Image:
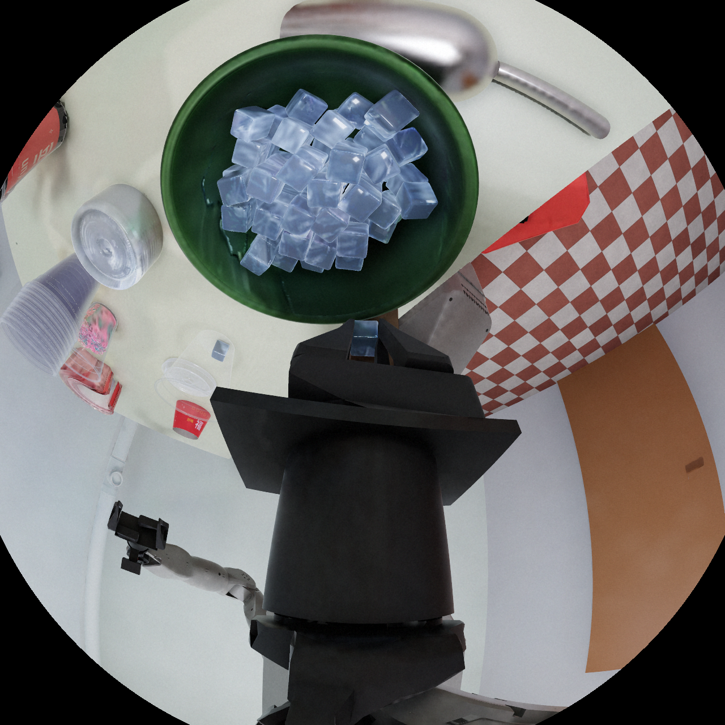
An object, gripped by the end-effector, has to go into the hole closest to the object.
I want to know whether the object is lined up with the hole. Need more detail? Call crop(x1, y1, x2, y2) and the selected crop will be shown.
crop(310, 290, 410, 390)
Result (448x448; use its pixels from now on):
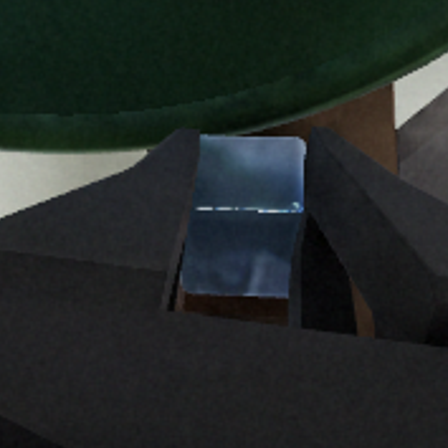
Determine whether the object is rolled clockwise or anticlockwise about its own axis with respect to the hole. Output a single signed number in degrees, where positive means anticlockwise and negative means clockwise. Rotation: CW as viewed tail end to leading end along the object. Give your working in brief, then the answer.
Across its leading end, its midline runs from (184, 256) to (304, 260)
Matched to the hole, that would run from (184, 255) to (304, 260)
So it's rolled about 1° anticlockwise
Answer: 1
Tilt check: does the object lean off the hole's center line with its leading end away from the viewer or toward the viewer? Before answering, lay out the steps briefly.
Leading end at (244, 258)
10 mm back along its center line: (245, 210)
If it were straight, that would be at (246, 214)
The difference has a component of 4.2 px away from the viewer
At about 5.07 px/mm, that's 4.2 / 5.07 = 0.8 mm
Its tail end leans asin(0.8 / 10) = 5° that way, so its leading end points toward the viewer
Answer: toward
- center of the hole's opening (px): (244, 265)
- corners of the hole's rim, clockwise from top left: (186, 215), (308, 223), (306, 318), (175, 310)
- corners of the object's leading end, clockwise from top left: (188, 216), (305, 220), (304, 303), (180, 298)
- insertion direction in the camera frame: [-0.03, 0.60, 0.80]
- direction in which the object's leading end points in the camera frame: [0.00, 0.66, 0.75]
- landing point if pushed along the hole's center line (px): (244, 266)
